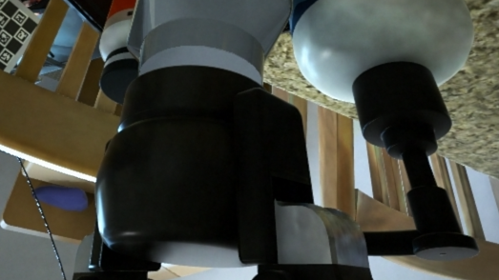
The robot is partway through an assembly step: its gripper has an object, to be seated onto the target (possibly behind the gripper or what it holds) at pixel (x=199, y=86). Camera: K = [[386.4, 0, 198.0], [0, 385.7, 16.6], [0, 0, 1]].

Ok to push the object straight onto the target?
Not yet. Tilt the object's tail end 4° closer to the camera, pivoting on its leading end. Then guide it straight on.
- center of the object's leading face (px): (199, 103)
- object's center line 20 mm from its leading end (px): (193, 166)
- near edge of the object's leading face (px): (202, 63)
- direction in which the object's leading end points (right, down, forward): [0.08, -0.77, 0.63]
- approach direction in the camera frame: [0.08, -0.73, 0.68]
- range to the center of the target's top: 13.1 cm
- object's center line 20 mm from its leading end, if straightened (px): (193, 164)
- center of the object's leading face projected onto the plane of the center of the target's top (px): (200, 86)
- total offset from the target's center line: 0.5 mm
